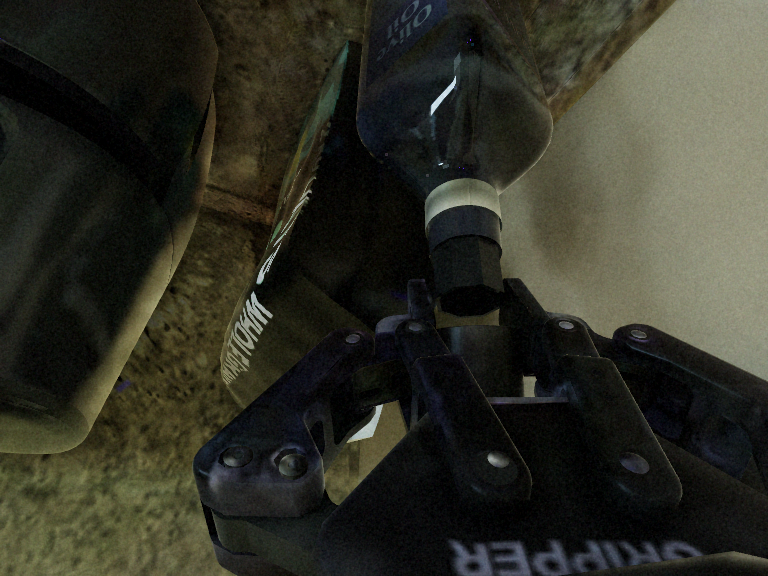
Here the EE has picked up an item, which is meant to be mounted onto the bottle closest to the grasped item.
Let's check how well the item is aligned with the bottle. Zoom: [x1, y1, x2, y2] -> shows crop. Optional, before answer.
[390, 240, 560, 410]
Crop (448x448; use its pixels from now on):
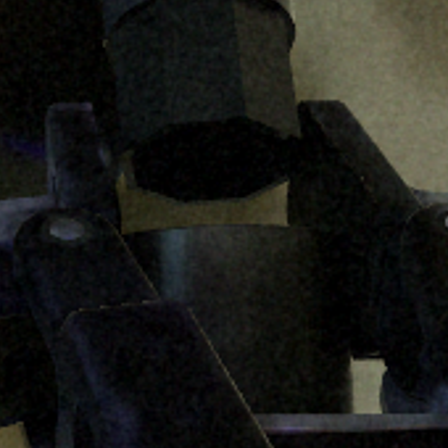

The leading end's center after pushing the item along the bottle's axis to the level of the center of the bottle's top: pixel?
[211, 161]

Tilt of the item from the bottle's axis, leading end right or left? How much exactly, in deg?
Right, 3°

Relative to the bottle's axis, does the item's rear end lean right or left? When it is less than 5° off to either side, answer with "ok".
ok

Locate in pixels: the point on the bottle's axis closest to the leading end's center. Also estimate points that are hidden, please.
[218, 245]

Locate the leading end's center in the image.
[218, 242]

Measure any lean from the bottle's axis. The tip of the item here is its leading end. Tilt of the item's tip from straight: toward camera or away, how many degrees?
Toward, 16°

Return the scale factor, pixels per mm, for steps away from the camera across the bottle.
3.3

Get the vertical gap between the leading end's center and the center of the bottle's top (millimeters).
12.6 mm

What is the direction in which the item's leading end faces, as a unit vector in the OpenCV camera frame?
[0.00, -0.97, 0.25]

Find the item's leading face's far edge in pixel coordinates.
[221, 258]

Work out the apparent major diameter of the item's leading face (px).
242 px

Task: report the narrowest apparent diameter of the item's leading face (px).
35 px

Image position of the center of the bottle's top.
[211, 165]

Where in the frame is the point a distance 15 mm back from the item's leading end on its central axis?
[224, 354]

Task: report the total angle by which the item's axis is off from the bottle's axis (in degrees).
16°

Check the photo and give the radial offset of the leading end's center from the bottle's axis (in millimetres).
1.0 mm
